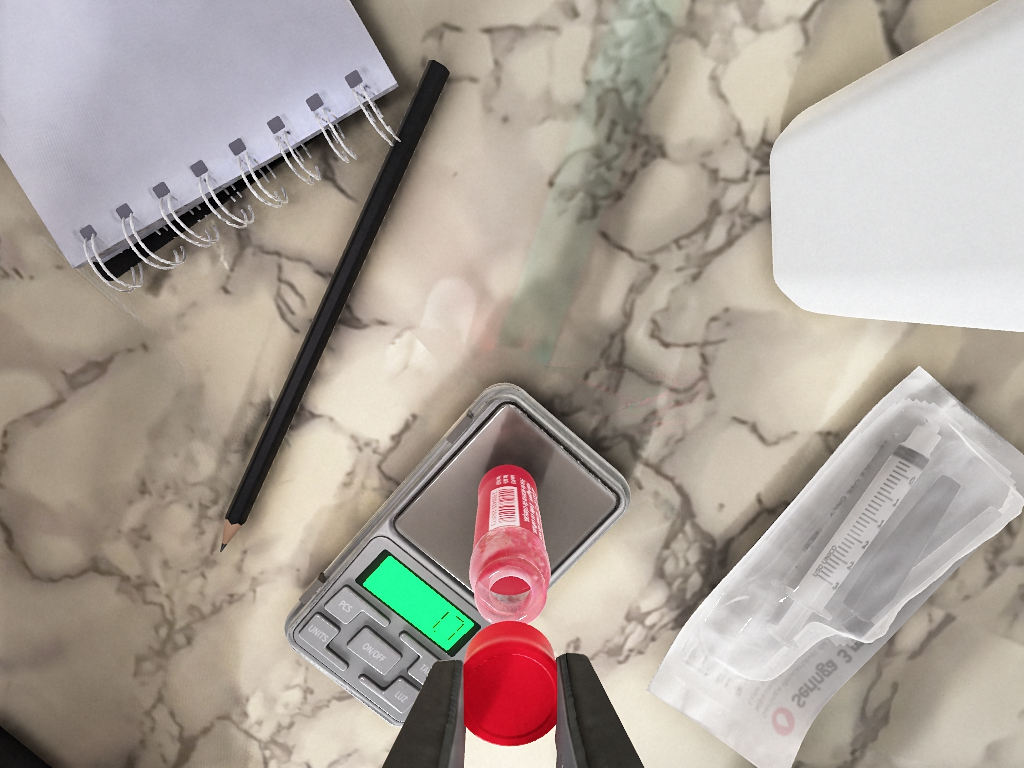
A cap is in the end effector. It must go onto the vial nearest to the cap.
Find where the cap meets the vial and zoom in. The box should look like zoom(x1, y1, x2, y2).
zoom(420, 520, 650, 750)
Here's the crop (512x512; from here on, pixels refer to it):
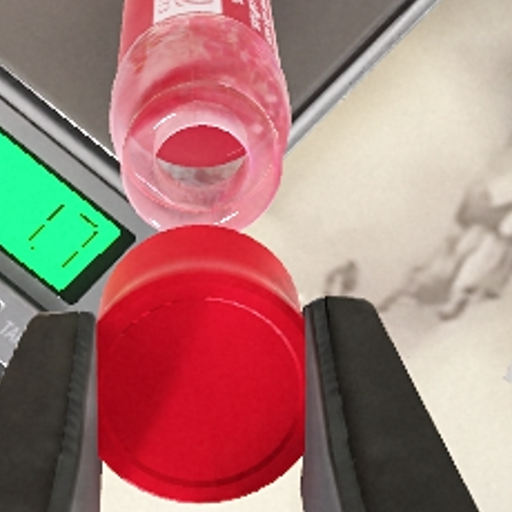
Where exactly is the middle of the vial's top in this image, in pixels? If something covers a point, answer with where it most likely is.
(202, 172)
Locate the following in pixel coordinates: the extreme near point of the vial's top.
(200, 96)
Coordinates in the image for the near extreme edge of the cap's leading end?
(197, 221)
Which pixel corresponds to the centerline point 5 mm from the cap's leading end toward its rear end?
(200, 357)
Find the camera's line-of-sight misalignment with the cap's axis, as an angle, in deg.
34 degrees
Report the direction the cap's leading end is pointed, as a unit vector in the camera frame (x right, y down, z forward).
[-0.01, -0.12, 0.99]
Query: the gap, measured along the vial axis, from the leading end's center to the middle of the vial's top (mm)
20.7 mm
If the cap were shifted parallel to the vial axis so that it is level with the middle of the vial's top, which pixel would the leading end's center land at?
(196, 170)
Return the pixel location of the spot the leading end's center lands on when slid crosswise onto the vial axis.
(206, 318)
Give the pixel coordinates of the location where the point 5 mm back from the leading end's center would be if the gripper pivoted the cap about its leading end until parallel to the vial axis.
(201, 361)
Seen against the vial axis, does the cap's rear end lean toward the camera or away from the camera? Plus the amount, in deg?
Toward, 3 degrees
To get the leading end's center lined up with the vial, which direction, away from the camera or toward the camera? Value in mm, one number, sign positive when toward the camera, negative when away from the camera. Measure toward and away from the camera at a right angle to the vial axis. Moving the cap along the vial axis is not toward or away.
-0.2
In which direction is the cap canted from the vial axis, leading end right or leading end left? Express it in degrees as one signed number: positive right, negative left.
0
